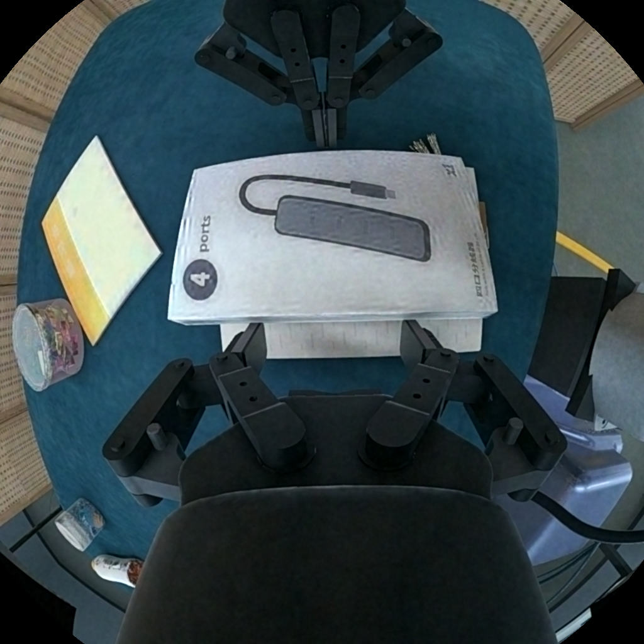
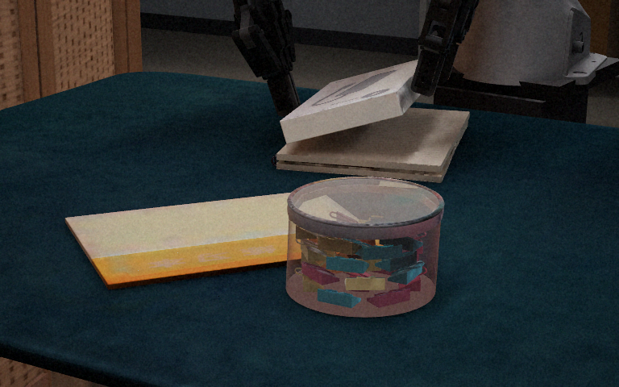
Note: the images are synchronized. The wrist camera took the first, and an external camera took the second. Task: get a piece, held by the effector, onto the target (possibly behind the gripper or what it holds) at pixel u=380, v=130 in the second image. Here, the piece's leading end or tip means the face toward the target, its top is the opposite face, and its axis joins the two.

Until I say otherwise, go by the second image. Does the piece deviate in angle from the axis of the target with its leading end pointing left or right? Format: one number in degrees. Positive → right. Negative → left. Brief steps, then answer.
Leading end at [366, 107]
20 mm back along its center line: [361, 87]
If it were straight, that would be at [367, 87]
The difference has a component of 6.2 px left
At about 1.05 px/mm, that's 6.2 / 1.05 = 5.9 mm
Its top leans asin(5.9 / 20) = 17° that way, so its leading end points right
Final answer: 17

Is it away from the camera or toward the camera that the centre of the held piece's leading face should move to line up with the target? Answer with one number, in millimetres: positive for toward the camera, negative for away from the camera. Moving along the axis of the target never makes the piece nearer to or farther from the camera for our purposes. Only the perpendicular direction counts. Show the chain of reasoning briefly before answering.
Leading end at [366, 107], target at [380, 130]
Gap along the axis ≈ 24.9 mm
Pushed straight on, it lands at [366, 133]
Its miss has a component of 2.3 px toward the camera
Scale that way ≈ 0.26 px/mm
Offset = 2.3 / 0.26 = 8.8 mm
Final answer: -8.8

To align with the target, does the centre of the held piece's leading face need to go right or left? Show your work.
Leading end at [366, 107], target at [380, 130]
Gap along the axis ≈ 24.9 mm
Pushed straight on, it lands at [366, 133]
Its miss has a component of 13.9 px left
Scale that way ≈ 1.04 px/mm
Offset = 13.9 / 1.04 = 13.4 mm
Final answer: right

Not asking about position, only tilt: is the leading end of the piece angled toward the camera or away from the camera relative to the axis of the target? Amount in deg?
5° toward

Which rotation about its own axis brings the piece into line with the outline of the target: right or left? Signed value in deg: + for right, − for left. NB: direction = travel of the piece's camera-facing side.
0

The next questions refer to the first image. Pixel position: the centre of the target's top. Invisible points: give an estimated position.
[350, 256]

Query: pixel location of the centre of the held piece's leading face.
[333, 235]

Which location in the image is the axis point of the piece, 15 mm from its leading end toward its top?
[332, 224]

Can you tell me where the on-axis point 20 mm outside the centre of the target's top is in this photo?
[351, 253]

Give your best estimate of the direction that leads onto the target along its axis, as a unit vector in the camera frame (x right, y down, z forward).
[0.08, -0.14, 0.99]

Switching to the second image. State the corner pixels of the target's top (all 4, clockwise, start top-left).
[275, 153], [330, 102], [470, 111], [441, 166]

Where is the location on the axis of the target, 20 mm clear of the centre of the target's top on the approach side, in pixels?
[380, 110]

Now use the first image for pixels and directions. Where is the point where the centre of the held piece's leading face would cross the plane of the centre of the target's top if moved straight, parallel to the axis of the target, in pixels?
[334, 241]
